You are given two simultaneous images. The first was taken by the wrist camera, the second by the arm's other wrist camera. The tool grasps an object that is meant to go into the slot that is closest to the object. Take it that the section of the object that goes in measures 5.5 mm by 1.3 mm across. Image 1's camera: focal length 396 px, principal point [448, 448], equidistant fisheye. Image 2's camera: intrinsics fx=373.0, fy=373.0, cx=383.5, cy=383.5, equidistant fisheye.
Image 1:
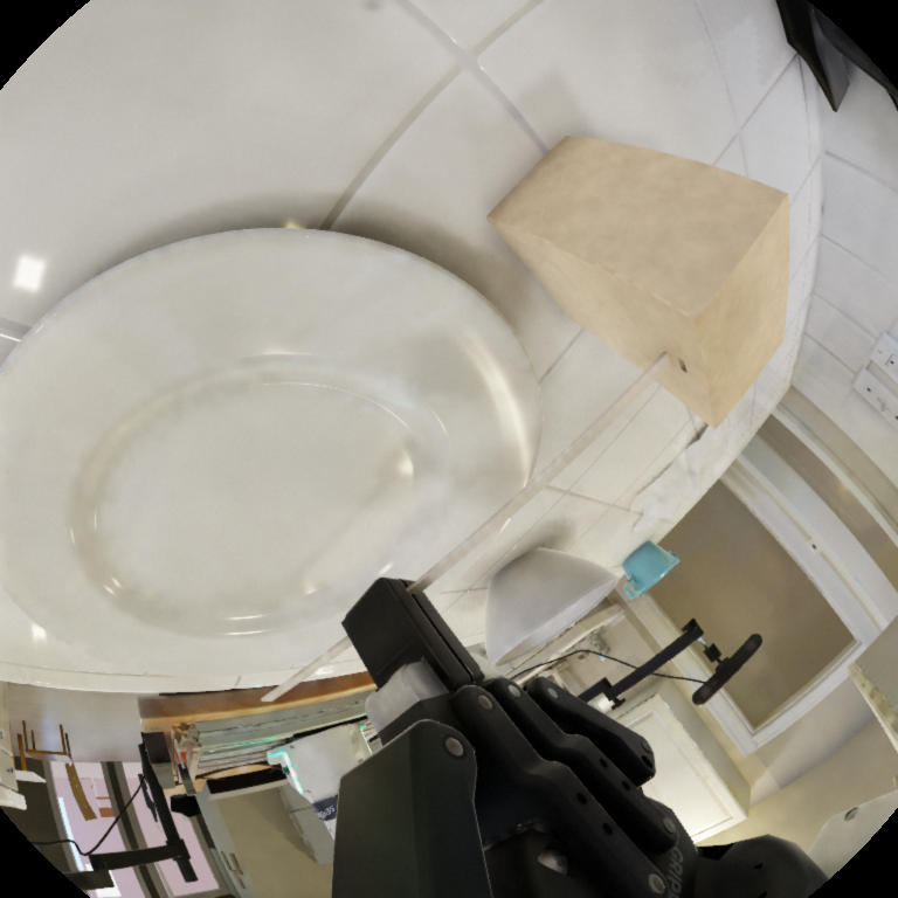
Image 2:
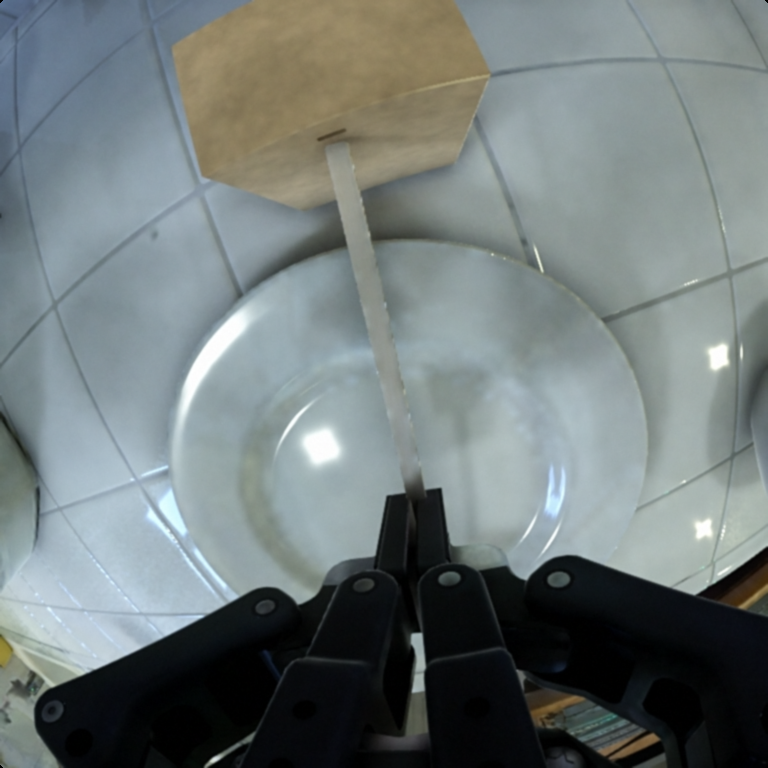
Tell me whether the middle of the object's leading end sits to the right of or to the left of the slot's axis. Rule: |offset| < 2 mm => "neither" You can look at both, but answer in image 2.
neither
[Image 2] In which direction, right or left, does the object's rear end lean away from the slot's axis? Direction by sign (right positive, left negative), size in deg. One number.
-5
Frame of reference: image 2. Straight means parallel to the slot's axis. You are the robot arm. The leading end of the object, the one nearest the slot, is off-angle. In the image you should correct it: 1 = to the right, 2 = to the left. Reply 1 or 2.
2
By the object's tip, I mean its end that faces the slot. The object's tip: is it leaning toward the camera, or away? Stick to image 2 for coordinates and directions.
toward
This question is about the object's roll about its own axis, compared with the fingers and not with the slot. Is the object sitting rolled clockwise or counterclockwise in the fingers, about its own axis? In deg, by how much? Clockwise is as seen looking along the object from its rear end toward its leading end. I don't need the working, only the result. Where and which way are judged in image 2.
counterclockwise, 3°
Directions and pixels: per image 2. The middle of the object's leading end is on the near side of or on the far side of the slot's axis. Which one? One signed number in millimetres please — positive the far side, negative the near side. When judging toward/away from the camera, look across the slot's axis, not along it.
4.3
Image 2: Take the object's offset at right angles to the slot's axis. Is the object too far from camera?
Yes
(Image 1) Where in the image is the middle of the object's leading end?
[667, 357]
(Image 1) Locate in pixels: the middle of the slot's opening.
[682, 365]
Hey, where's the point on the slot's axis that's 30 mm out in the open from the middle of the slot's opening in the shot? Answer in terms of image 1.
[602, 455]
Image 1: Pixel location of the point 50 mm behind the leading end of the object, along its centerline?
[523, 496]
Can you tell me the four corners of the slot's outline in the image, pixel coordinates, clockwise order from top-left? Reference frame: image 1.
[677, 356], [684, 361], [687, 373], [680, 368]
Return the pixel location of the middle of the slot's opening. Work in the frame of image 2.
[331, 134]
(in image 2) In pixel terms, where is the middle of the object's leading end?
[336, 143]
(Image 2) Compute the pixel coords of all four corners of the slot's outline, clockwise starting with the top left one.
[315, 138], [345, 127], [347, 131], [318, 141]
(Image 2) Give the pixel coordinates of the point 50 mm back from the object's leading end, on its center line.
[384, 356]
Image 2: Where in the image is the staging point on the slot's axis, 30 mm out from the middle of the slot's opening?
[375, 264]
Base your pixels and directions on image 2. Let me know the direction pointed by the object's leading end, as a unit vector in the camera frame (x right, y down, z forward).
[-0.21, -0.92, -0.32]
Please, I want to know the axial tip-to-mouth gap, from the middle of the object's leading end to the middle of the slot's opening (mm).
0.8 mm
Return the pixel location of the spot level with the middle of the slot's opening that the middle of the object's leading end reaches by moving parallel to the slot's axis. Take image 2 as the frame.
[335, 141]
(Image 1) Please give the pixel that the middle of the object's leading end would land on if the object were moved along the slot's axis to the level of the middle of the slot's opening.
[669, 355]
